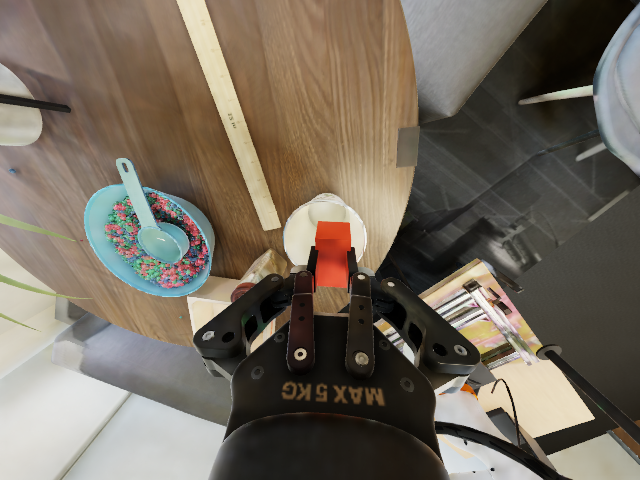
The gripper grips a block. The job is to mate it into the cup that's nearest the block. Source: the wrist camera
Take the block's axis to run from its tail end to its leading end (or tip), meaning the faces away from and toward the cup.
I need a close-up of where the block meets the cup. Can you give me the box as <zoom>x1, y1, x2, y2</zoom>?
<zoom>220, 130, 420, 330</zoom>
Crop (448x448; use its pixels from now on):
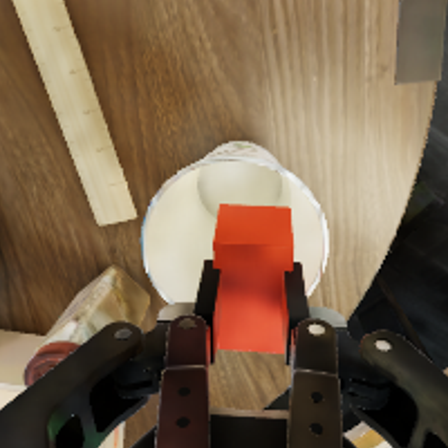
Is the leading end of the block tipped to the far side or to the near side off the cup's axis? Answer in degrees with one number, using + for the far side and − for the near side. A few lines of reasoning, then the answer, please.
Leading end at (253, 259)
20 mm back along its center line: (253, 288)
If it were straight, that would be at (254, 281)
The difference has a component of 8.4 px to the far side
At about 2.15 px/mm, that's 8.4 / 2.15 = 3.9 mm
Its tail end leans asin(3.9 / 20) = 11° that way, so its leading end points to the near side
Final answer: -11
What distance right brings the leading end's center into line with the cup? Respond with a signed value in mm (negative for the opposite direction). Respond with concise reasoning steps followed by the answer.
Leading end at (253, 259), cup at (233, 249)
Gap along the axis ≈ 9.1 mm
Pushed straight in, it lands at (253, 251)
Its miss has a component of 20.3 px right
Scale that way ≈ 2.15 px/mm
Offset = 20.3 / 2.15 = 9.4 mm
Final answer: -9.4
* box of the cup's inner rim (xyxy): [146, 161, 323, 324]
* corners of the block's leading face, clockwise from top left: (219, 203), (291, 204), (283, 308), (222, 306)
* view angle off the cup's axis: 24°
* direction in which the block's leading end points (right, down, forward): [0.07, -0.57, 0.82]
